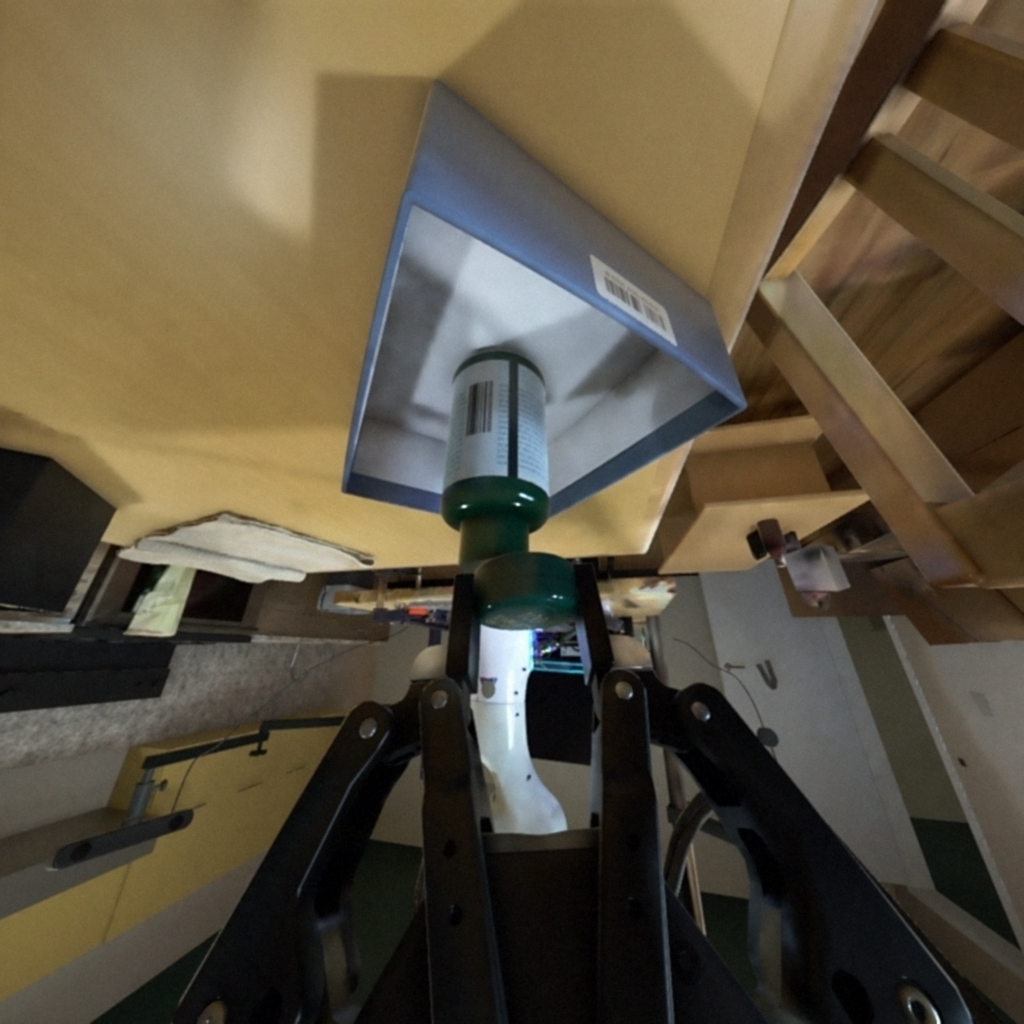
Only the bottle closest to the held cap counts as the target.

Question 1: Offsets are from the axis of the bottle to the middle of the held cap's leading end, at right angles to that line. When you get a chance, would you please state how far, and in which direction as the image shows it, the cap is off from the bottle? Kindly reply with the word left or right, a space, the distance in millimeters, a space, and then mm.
right 13 mm
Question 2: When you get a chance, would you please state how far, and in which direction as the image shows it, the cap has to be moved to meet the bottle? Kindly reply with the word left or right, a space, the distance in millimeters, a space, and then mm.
left 13 mm
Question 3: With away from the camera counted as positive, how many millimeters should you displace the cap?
10 mm
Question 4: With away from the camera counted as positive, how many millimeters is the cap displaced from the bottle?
-10 mm
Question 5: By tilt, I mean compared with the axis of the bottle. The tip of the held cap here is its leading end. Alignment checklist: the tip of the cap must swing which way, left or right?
right
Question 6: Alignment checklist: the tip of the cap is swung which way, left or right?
left
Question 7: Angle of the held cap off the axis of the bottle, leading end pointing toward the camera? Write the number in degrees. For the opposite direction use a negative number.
-10
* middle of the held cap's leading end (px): (523, 573)
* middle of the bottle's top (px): (493, 568)
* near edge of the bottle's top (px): (492, 559)
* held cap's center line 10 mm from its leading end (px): (525, 597)
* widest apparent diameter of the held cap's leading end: 100 px
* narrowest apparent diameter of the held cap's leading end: 39 px
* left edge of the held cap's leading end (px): (474, 575)
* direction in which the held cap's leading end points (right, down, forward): [-0.05, -0.83, 0.55]
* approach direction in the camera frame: [0.01, -0.92, 0.39]
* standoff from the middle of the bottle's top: 4 mm
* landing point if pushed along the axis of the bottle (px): (523, 563)
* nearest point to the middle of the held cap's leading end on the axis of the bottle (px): (493, 578)
